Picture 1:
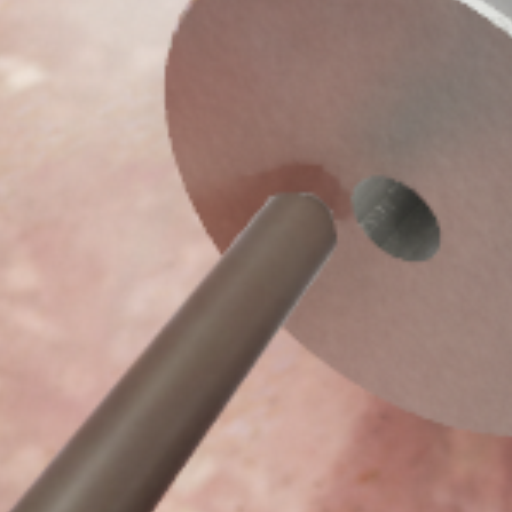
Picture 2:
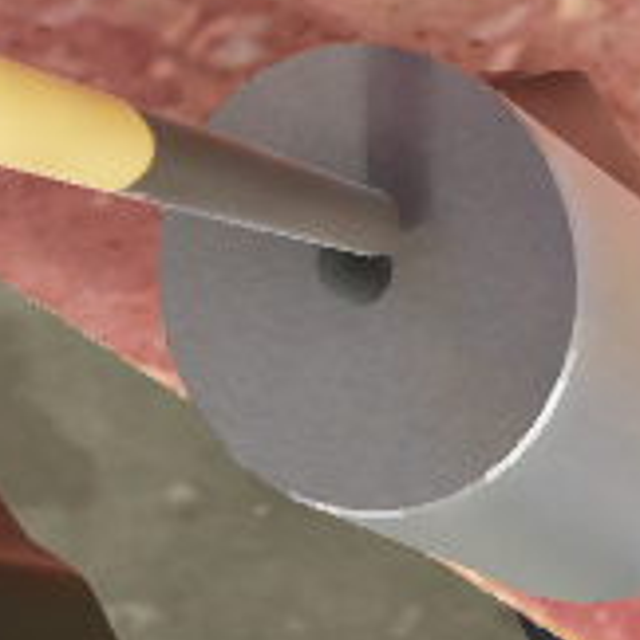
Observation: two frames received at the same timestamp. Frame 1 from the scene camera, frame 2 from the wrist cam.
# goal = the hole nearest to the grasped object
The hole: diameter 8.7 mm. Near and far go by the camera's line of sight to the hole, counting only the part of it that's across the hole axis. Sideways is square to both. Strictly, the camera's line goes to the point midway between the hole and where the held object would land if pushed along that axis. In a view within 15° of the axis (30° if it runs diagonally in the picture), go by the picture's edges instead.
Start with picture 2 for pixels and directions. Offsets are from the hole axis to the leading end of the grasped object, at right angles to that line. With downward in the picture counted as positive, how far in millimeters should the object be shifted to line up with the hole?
+5 mm
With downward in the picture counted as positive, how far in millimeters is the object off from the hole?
-5 mm
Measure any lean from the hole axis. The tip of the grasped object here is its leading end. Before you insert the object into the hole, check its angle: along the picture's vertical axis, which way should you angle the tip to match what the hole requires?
Down
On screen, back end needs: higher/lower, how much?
Higher, 7°
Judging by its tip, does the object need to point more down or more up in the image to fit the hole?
down
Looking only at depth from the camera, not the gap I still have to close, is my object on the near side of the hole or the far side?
It's on the near side.
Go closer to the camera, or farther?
Farther.
